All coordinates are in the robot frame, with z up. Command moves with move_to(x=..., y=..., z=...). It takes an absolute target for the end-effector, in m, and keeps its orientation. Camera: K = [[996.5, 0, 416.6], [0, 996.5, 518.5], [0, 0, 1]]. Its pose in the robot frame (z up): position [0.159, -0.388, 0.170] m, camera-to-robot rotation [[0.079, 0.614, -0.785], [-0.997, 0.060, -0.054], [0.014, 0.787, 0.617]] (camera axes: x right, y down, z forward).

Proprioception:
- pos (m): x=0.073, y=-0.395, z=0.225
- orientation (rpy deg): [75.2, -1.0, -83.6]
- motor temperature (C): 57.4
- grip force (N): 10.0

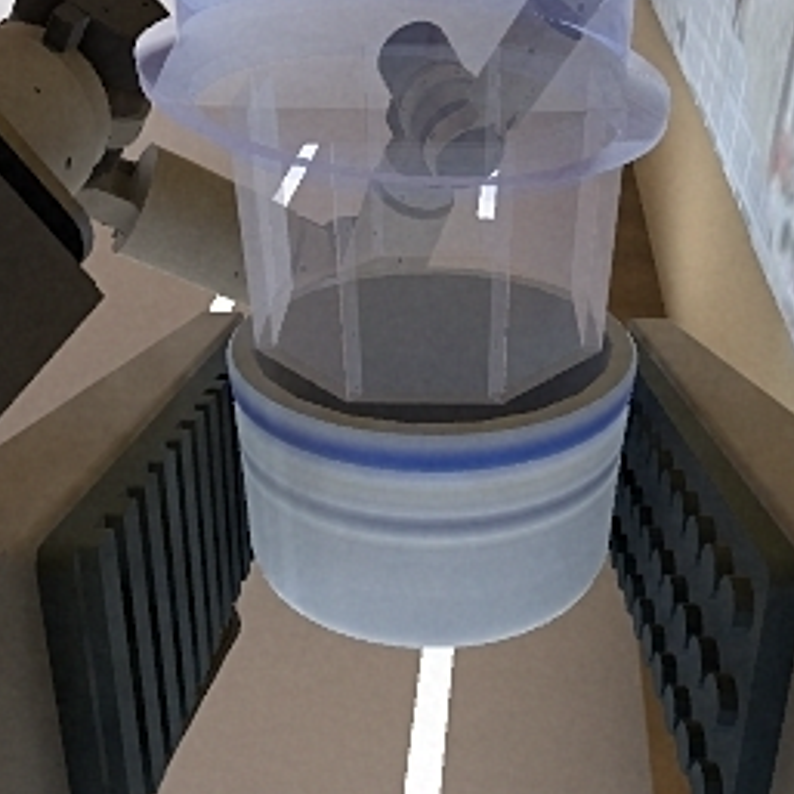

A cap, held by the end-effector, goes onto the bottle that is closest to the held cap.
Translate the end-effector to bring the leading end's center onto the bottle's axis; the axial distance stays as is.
move_to(x=0.075, y=-0.395, z=0.225)
